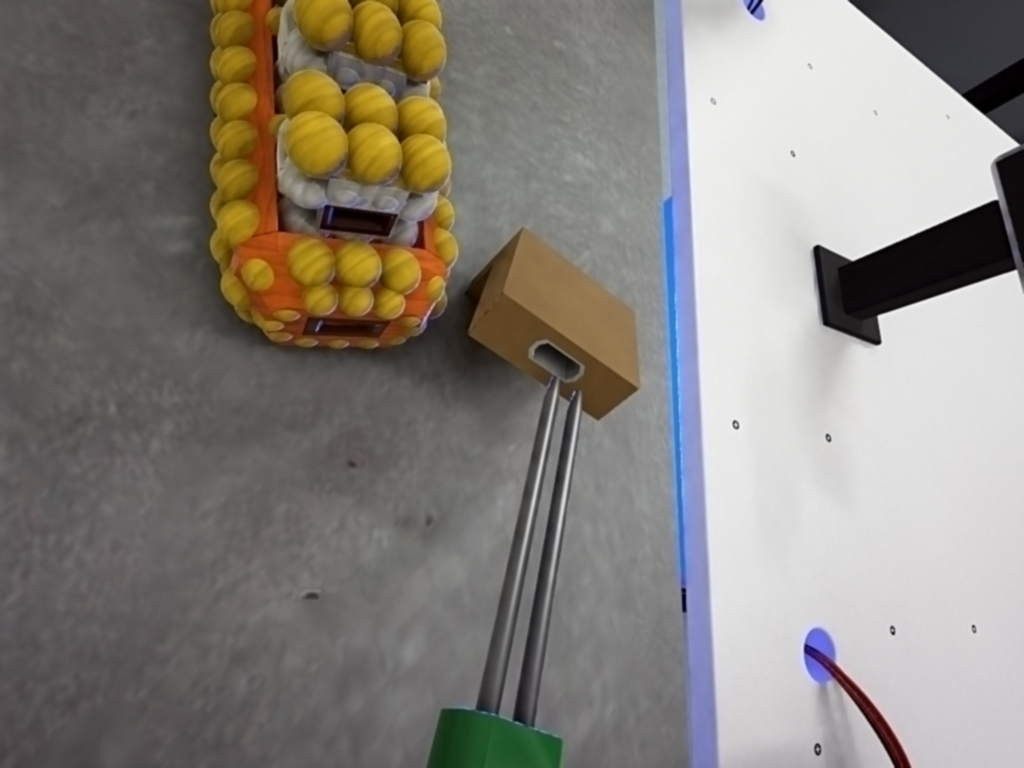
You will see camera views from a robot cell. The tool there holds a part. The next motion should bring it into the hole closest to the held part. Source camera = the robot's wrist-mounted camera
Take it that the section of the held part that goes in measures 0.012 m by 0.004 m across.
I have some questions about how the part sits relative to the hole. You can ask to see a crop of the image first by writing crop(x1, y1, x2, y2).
crop(450, 280, 720, 550)
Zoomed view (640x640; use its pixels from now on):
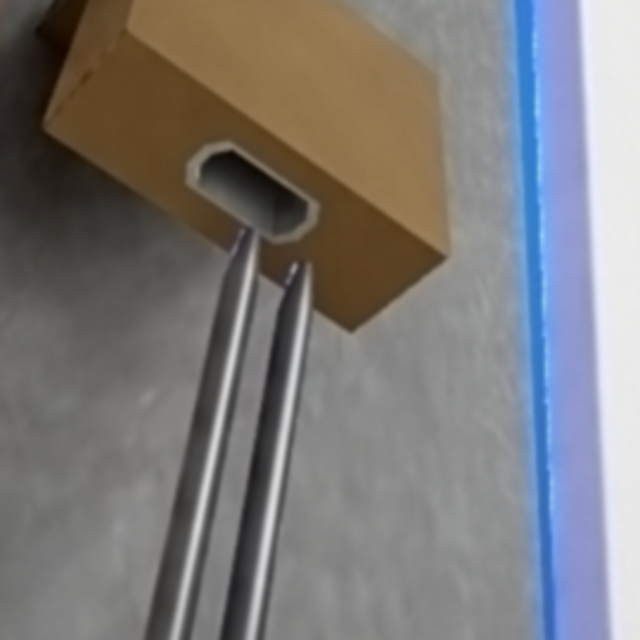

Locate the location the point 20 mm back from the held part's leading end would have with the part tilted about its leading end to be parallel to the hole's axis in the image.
[266, 366]

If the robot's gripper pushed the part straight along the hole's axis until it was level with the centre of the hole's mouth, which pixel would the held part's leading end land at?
[283, 183]

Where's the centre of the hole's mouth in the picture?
[252, 194]

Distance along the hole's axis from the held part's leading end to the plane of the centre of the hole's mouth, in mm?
12.8 mm

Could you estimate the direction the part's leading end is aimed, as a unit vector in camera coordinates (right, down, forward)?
[0.21, -0.74, 0.64]

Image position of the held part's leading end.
[277, 247]

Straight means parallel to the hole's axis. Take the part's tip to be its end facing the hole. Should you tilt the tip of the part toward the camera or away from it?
away

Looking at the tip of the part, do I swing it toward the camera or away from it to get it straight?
Away

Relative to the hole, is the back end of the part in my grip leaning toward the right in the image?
No

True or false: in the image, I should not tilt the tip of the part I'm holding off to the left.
False

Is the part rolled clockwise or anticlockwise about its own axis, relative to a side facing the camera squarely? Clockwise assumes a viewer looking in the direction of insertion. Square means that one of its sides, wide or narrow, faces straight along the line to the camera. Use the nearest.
Clockwise

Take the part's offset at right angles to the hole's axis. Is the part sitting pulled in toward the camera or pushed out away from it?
Pulled in toward the camera, 2.1 mm.

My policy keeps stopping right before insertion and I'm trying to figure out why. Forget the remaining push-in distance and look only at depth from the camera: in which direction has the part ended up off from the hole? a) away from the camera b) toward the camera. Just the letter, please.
b
